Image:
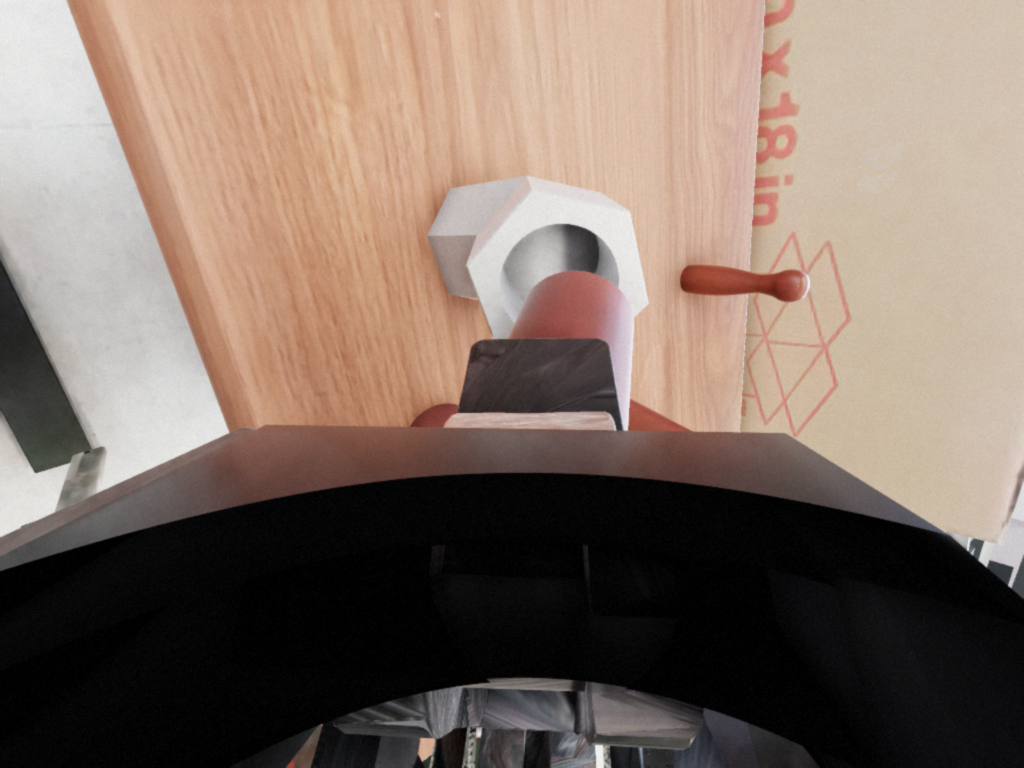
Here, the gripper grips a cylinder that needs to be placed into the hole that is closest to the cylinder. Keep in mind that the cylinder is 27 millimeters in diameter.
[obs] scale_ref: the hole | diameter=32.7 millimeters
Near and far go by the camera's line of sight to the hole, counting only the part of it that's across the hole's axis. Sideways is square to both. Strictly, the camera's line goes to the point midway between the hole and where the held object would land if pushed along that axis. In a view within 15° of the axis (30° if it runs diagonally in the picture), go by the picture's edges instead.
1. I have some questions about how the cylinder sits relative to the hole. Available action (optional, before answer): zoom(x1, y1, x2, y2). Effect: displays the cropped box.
zoom(370, 180, 660, 470)
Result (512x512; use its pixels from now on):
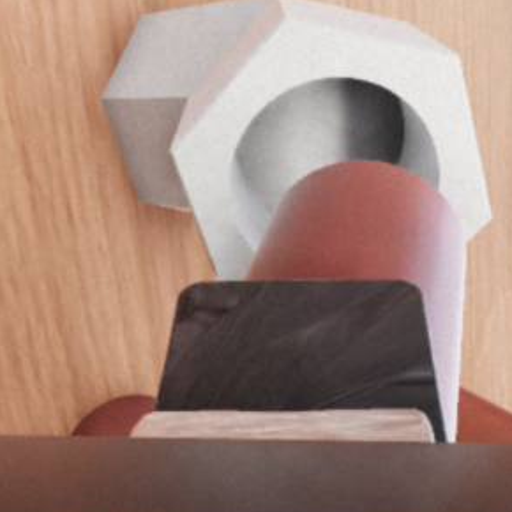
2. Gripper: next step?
Tilt the cylinder's back end 16° right and 6° closer to the camera, pivoting on its leading end. Shift the cylinder 4.0 mm closer to the camera. Then push it straight in.
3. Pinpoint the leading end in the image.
x=363, y=251
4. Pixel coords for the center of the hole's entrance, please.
x=334, y=186
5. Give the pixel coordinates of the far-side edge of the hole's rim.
x=364, y=278
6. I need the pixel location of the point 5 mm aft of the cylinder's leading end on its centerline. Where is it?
x=359, y=270
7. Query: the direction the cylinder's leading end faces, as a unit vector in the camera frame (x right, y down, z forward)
[0.22, -0.60, 0.77]
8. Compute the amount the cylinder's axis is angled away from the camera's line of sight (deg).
31°
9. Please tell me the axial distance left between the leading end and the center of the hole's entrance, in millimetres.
20.3 mm
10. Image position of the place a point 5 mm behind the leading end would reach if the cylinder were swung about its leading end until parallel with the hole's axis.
x=368, y=264
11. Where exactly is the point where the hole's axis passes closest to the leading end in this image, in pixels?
x=347, y=228
